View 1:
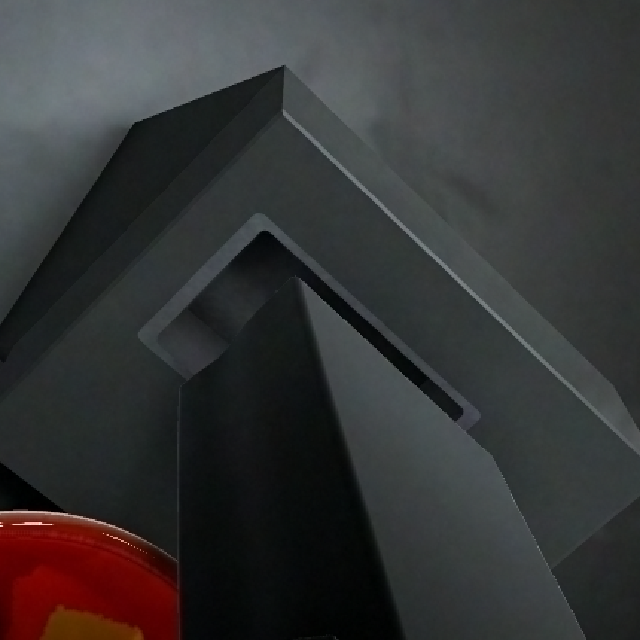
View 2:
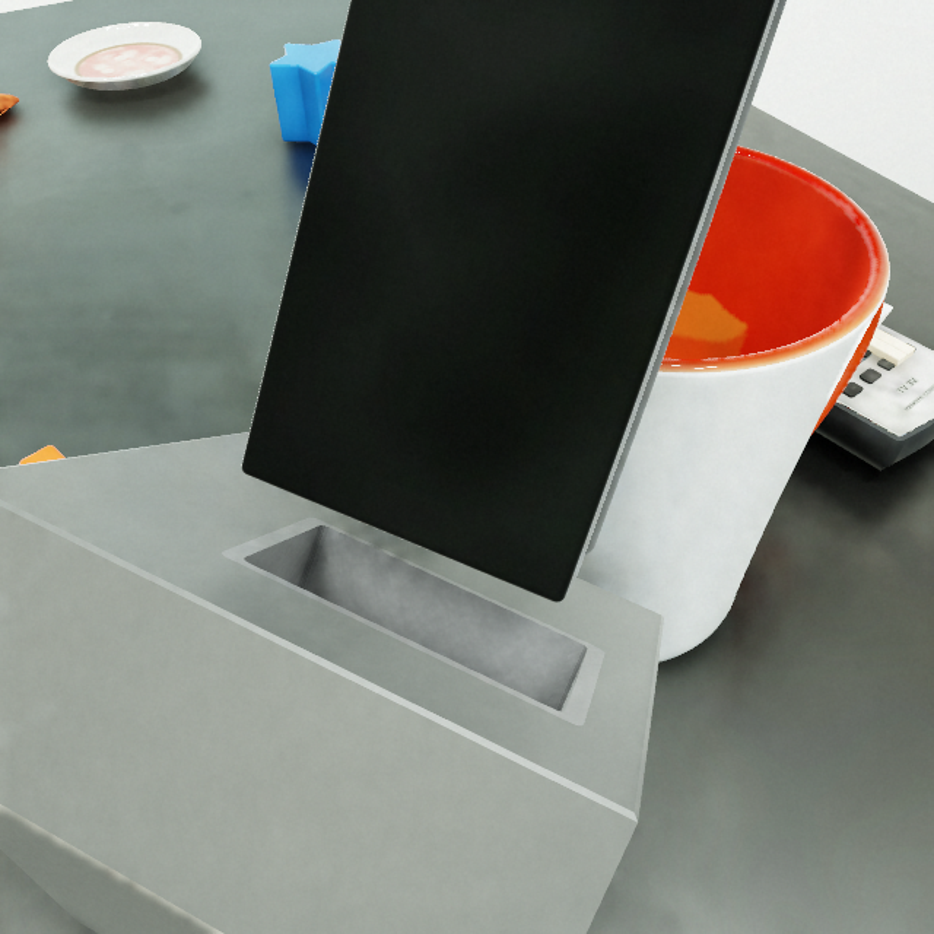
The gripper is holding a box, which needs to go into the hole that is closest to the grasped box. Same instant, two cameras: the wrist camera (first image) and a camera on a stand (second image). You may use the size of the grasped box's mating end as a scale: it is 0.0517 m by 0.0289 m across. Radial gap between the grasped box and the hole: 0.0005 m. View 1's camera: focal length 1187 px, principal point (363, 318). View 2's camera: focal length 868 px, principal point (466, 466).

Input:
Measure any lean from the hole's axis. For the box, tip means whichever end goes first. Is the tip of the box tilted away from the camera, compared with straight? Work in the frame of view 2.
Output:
Yes
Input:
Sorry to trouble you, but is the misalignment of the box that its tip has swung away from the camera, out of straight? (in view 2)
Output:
Yes
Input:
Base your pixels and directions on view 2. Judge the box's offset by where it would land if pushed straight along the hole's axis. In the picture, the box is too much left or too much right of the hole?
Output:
Too much left
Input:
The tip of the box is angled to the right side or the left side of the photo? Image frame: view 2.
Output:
It is angled to the right side.
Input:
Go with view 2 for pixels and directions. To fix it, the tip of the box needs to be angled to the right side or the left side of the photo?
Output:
It needs to be angled to the left side.
